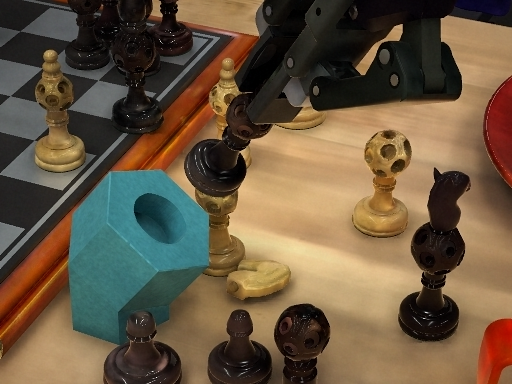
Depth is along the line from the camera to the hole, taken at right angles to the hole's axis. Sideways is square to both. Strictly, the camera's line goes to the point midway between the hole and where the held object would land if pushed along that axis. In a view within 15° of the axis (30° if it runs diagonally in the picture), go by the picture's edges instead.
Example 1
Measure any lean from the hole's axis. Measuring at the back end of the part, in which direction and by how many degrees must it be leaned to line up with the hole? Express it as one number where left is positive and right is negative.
-7°

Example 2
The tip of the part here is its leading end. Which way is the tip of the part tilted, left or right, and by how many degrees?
Right, 7 degrees

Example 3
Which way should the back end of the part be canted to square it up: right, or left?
It should be canted right.

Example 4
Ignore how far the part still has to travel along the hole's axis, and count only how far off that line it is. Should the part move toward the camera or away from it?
away

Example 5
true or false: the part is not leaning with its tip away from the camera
false

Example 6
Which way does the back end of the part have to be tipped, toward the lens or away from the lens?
Away from the lens
